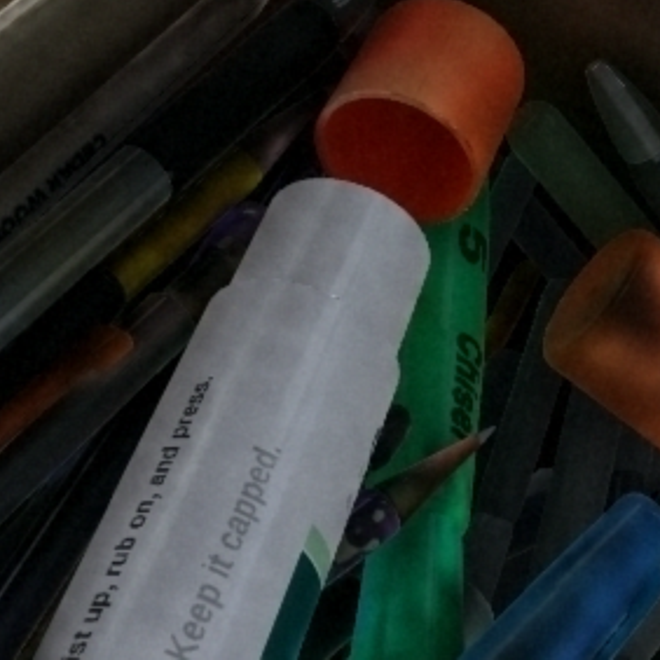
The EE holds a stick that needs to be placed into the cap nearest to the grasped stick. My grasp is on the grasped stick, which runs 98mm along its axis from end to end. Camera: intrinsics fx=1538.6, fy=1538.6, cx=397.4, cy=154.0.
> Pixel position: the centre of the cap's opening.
(395, 160)
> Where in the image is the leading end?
(347, 239)
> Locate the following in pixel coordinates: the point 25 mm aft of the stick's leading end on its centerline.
(286, 383)
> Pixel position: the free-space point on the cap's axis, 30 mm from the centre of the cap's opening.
(319, 304)
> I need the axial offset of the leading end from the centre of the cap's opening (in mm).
22
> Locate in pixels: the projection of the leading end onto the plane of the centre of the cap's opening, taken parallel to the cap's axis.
(402, 136)
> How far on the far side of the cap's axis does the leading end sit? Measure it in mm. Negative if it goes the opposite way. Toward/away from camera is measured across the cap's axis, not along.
-5
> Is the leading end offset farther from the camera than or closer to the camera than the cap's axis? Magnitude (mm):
5 mm closer
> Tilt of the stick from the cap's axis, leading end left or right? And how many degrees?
4 degrees left
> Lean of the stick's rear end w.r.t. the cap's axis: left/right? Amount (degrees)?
4 degrees right
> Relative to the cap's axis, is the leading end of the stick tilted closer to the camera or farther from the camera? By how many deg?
1 degree closer
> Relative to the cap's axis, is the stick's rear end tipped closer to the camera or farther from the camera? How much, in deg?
1 degree farther
